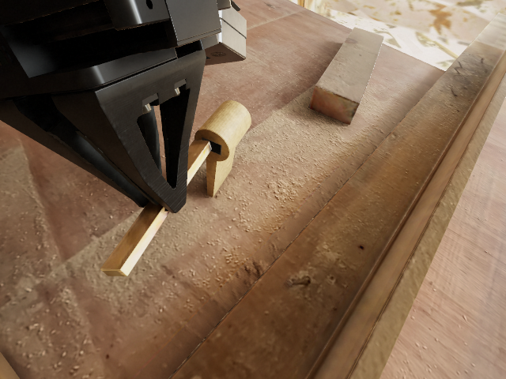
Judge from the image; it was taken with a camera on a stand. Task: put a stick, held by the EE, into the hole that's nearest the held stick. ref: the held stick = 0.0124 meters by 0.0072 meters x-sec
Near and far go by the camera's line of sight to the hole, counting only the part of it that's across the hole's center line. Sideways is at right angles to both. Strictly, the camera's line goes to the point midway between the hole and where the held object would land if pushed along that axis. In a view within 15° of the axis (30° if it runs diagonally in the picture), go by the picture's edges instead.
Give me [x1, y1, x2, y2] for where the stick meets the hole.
[160, 80, 260, 180]
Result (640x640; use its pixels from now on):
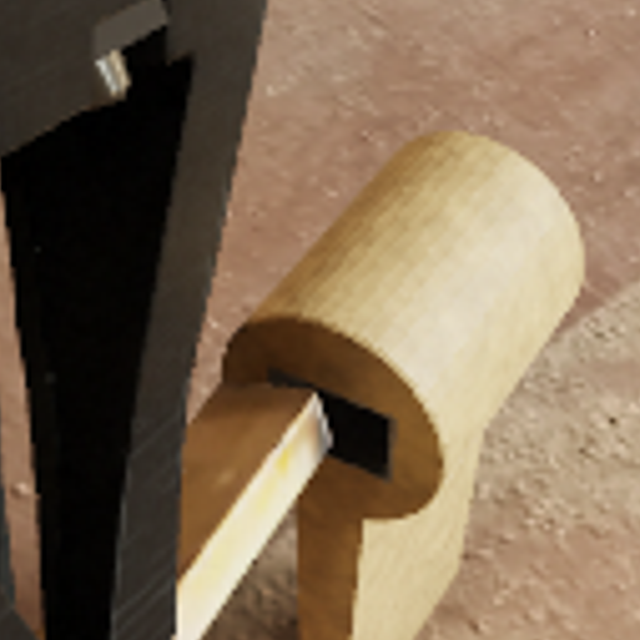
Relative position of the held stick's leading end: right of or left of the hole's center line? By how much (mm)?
Left, 5.4 mm
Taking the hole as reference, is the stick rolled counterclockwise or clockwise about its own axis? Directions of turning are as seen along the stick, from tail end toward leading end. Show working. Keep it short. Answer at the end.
Across its leading end, its midline runs from (230, 404) to (328, 412)
Matched to the hole, that would run from (227, 390) to (331, 426)
So it's rolled about 19° counterclockwise
Answer: Counterclockwise
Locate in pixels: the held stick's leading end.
(279, 408)
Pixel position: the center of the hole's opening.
(330, 425)
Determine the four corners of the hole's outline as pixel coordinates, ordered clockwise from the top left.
(272, 369), (390, 418), (386, 478), (272, 430)
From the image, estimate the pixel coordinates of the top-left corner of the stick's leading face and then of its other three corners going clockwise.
(220, 378), (319, 385), (337, 438), (240, 430)
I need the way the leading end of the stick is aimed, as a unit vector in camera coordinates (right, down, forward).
[0.31, -0.72, 0.62]
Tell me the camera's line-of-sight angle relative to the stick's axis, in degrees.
48°
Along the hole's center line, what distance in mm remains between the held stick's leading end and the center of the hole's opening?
2.7 mm
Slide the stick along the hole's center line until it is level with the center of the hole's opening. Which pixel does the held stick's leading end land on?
(291, 393)
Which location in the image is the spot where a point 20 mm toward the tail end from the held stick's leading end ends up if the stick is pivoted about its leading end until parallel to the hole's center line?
(182, 525)
